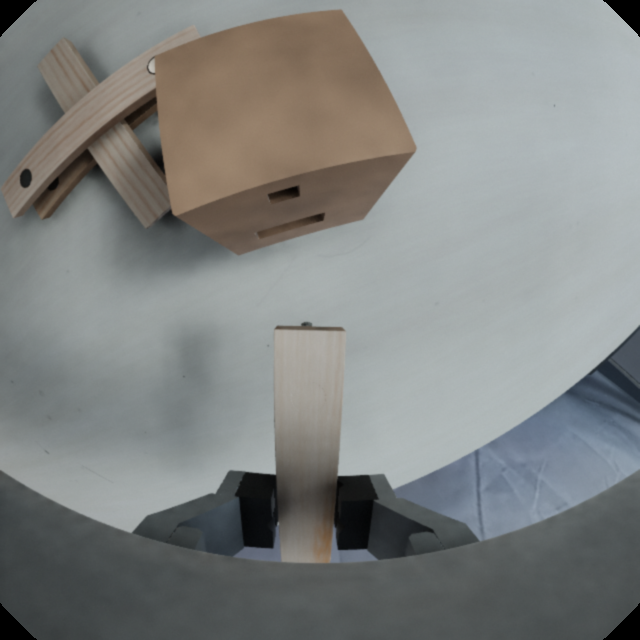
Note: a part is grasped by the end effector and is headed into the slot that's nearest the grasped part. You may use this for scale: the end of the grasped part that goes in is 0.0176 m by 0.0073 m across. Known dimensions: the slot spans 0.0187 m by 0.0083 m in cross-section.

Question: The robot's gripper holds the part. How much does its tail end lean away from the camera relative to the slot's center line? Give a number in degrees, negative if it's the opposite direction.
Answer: 2
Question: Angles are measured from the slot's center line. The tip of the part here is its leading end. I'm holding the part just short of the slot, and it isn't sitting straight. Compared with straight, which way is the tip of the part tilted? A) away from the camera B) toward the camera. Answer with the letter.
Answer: B
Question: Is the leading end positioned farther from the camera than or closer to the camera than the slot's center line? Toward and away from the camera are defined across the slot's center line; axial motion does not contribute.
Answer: Closer
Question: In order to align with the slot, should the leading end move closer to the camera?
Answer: No
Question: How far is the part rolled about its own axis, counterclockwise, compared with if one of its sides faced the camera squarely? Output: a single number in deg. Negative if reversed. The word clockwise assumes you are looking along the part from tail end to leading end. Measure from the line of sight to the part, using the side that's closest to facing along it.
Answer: -1
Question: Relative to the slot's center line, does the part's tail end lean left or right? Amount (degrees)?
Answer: Left, 18°
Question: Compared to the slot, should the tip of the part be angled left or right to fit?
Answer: Left.
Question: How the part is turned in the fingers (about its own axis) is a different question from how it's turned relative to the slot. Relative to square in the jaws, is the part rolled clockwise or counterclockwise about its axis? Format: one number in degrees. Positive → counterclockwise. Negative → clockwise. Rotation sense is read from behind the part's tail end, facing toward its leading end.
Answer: -1
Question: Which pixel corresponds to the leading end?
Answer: (310,327)
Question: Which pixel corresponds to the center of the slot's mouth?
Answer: (290,226)
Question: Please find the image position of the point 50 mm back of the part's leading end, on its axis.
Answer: (305,489)
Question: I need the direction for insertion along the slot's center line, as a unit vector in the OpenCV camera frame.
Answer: [-0.28, -0.95, -0.09]
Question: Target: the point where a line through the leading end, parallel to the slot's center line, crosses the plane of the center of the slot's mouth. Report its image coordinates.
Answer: (279,226)
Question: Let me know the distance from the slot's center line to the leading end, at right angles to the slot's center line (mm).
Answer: 4.0 mm
